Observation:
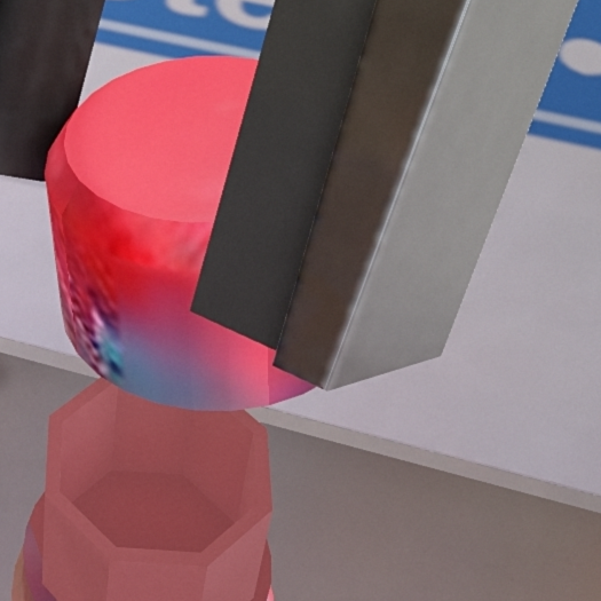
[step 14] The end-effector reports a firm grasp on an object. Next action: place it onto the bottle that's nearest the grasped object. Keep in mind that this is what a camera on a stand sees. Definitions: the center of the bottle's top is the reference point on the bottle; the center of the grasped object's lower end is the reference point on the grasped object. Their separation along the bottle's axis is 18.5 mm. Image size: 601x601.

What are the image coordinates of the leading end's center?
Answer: [215, 301]

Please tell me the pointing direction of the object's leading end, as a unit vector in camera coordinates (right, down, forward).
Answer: [0.12, 0.84, 0.52]

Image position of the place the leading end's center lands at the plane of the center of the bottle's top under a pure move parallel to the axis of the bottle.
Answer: [199, 415]

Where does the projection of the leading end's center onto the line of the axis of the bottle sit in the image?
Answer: [171, 349]

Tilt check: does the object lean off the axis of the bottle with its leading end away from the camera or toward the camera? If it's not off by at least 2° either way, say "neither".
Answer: toward

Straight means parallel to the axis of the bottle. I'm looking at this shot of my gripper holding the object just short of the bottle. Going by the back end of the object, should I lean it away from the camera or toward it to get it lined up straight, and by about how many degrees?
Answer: Toward the camera, 9°

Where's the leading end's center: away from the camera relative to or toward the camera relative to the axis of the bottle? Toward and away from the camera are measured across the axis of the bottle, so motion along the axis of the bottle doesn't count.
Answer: away

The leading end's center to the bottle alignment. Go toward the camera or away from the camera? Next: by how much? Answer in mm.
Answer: 6.2 mm toward
